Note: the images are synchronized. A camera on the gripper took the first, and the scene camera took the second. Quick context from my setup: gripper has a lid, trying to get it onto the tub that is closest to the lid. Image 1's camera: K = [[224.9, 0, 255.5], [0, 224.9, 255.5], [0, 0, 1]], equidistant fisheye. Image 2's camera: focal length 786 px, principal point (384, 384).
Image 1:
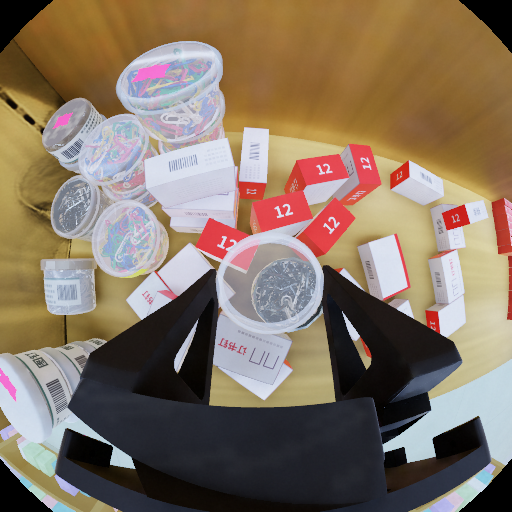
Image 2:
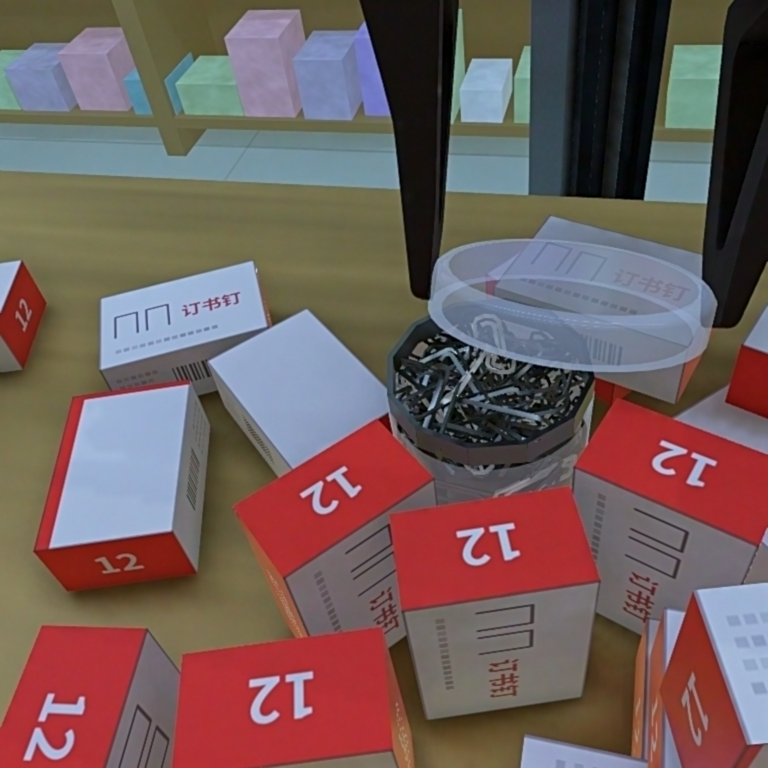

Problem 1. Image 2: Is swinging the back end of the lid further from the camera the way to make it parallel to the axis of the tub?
no

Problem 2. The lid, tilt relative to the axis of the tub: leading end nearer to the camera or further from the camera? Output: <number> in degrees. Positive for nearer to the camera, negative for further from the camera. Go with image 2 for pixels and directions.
23

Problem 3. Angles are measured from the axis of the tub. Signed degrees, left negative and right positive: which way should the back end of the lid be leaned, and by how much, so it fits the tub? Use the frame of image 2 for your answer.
-7°

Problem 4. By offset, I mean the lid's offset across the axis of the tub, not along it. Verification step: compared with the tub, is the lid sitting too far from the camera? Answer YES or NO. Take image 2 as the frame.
NO

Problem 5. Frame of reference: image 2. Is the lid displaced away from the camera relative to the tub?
No

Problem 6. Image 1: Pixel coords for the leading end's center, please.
(269, 283)

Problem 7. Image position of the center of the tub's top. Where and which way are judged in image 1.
(291, 295)

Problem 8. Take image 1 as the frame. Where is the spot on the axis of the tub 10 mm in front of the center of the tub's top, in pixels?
(294, 295)

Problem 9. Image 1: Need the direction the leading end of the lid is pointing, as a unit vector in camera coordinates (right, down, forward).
[0.04, -0.29, 0.96]

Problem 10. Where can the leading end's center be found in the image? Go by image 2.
(564, 315)

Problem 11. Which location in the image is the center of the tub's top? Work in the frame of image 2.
(487, 366)

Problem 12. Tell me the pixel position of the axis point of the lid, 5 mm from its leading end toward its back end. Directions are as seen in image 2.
(567, 292)

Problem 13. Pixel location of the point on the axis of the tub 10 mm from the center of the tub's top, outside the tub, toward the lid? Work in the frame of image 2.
(486, 336)

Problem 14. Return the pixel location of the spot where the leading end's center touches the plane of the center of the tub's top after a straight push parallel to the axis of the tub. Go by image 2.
(559, 395)

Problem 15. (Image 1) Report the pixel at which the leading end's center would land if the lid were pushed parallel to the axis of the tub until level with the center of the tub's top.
(265, 283)

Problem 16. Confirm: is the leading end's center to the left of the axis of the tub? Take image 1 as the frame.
yes

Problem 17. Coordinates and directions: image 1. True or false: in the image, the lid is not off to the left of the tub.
False
